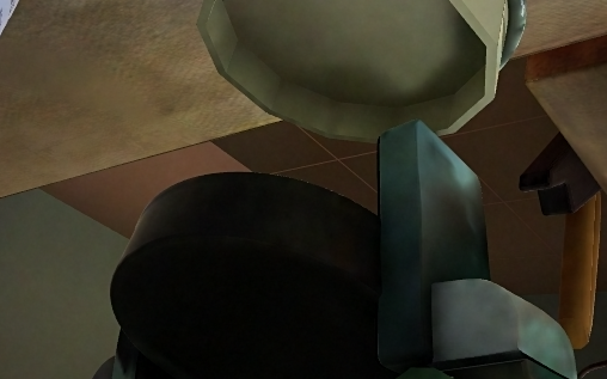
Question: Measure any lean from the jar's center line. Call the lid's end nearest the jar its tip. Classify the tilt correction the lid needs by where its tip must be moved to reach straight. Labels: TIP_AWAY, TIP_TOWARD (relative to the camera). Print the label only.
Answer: TIP_TOWARD
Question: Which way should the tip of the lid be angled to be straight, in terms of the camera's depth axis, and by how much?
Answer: Toward the camera, 16°
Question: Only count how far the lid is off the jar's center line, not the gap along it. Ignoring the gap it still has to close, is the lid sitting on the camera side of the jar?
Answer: No
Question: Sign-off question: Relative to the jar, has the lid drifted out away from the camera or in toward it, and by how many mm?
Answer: Out away from the camera, 29 mm
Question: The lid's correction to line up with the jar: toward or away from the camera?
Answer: Toward
